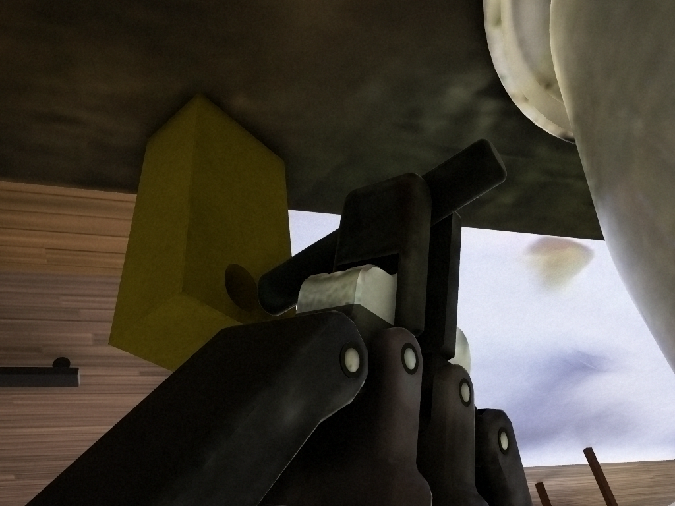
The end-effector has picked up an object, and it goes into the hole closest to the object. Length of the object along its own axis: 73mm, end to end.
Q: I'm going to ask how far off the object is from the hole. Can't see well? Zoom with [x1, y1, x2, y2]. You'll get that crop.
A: [190, 240, 340, 390]
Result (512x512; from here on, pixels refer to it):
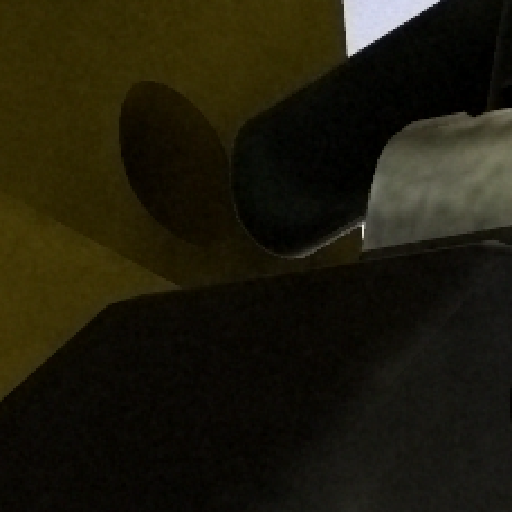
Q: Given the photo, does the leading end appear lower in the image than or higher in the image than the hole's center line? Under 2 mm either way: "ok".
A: Lower
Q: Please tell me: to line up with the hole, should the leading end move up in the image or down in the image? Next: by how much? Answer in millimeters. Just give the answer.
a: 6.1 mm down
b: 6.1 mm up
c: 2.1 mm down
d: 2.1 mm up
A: b
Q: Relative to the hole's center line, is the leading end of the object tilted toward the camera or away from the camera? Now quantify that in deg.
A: Away, 2.1°
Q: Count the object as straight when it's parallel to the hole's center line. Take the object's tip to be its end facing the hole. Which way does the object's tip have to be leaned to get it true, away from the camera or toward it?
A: Toward
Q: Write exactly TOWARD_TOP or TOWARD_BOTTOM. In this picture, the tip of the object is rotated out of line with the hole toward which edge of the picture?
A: TOWARD_TOP
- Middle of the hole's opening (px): (178, 162)
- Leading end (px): (261, 196)
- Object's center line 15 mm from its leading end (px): (397, 113)
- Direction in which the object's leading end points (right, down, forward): [-0.77, 0.47, 0.44]
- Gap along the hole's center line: 4.7 mm
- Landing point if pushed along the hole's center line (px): (220, 223)
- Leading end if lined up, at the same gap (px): (218, 134)
